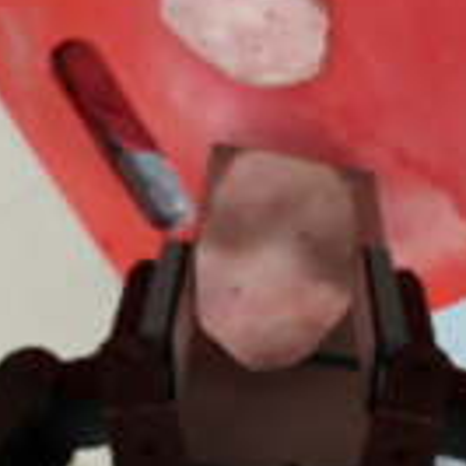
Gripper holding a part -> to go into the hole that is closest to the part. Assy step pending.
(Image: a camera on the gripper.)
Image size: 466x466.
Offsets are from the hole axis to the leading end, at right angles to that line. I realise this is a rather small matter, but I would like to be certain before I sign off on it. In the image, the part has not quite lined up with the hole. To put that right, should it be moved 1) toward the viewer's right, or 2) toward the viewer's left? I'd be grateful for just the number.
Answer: 1
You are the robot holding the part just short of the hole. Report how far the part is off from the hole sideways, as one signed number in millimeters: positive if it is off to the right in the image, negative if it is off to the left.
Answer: -2 mm
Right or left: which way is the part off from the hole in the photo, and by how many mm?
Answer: Left, 2 mm
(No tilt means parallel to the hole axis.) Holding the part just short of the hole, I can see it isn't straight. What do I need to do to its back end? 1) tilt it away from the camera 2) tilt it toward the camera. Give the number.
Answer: 1
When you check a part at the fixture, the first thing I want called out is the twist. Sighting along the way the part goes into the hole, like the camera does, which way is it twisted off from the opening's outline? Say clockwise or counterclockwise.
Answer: counterclockwise
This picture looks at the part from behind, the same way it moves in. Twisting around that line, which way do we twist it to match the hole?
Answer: Clockwise.
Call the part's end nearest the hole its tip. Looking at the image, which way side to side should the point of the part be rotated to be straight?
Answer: Left
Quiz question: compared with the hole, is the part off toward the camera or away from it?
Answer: Toward it
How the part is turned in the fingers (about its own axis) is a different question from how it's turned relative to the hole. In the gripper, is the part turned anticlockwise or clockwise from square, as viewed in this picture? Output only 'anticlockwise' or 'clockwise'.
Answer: anticlockwise
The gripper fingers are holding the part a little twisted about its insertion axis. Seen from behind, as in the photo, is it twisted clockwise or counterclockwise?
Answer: Counterclockwise
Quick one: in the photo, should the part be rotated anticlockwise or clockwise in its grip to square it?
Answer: It should be rotated clockwise in its grip.
